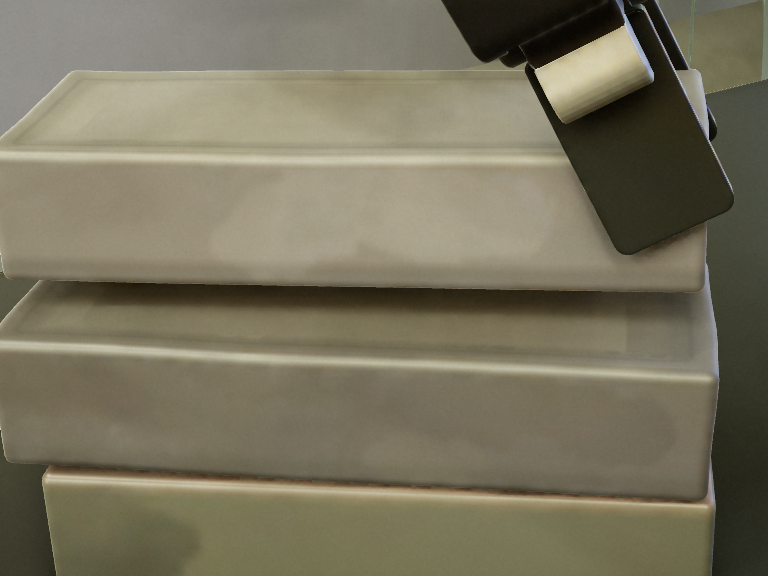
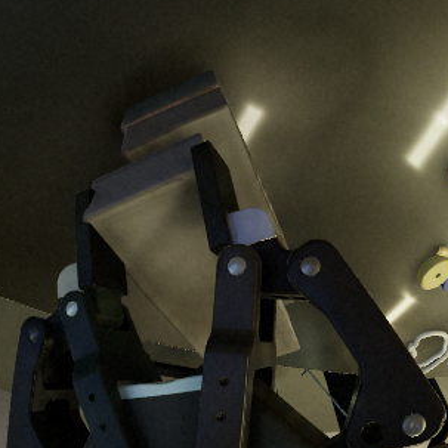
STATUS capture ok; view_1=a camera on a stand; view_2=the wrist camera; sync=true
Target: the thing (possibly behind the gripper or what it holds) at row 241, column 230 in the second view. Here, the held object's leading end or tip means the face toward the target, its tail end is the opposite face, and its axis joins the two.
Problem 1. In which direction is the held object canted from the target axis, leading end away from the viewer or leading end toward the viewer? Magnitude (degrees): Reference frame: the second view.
0°
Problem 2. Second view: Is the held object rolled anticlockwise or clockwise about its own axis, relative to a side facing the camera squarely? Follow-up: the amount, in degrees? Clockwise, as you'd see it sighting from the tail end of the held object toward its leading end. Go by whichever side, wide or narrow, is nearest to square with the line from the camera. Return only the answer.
17° anticlockwise
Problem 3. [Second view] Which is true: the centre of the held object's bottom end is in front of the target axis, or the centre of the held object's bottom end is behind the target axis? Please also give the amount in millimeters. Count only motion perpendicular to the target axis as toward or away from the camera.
3.9 mm behind
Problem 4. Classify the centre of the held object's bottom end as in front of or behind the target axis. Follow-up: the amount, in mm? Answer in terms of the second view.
3.9 mm behind
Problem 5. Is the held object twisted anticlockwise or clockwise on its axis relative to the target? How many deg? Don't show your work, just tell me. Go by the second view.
1° anticlockwise
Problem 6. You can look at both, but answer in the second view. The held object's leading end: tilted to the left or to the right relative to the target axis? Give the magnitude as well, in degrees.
1° left
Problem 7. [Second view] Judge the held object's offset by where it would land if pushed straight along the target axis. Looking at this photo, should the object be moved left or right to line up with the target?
It should be moved right.
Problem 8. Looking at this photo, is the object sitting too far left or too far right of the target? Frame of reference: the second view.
It's sitting too far left.
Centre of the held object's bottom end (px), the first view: [362, 235]
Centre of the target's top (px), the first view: [357, 299]
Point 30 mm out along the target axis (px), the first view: [349, 149]
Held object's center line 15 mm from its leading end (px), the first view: [358, 163]
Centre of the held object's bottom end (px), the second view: [208, 261]
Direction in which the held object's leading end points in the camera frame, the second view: [-0.10, -0.55, 0.83]
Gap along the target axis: 7.5 mm
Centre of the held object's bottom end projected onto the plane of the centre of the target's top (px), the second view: [207, 251]
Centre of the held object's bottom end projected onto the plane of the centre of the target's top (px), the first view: [364, 270]
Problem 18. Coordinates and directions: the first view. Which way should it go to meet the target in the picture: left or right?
Left
